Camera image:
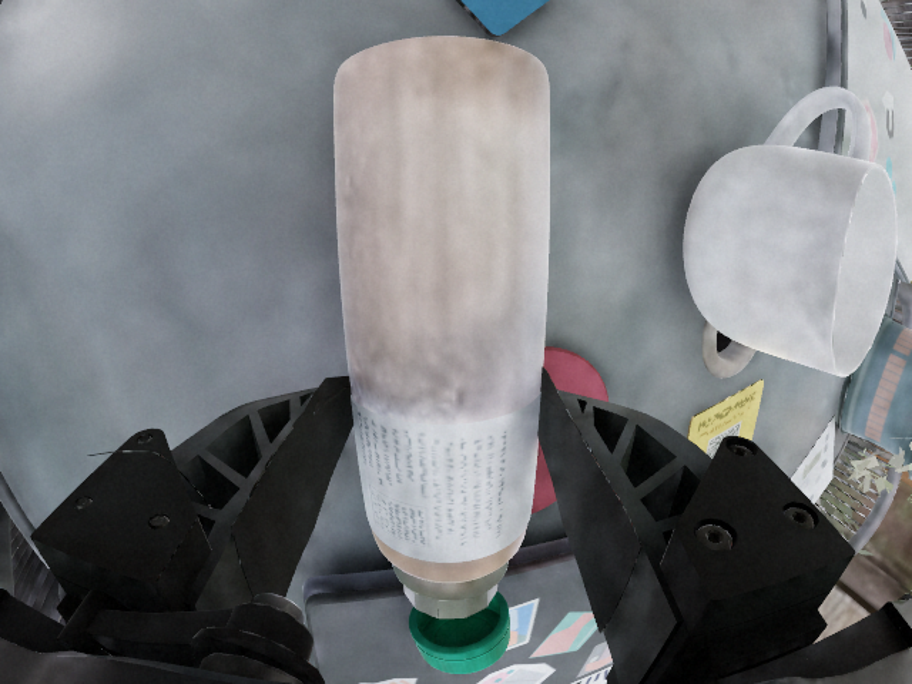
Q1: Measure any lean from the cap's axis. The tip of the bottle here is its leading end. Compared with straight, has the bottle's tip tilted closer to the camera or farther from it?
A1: Farther from the camera.
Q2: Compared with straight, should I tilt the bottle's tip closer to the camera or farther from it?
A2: Closer to the camera.
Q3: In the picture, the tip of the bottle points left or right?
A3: left
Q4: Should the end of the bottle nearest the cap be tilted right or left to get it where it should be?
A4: right
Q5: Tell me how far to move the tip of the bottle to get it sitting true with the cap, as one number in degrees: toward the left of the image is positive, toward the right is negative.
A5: -7.6°
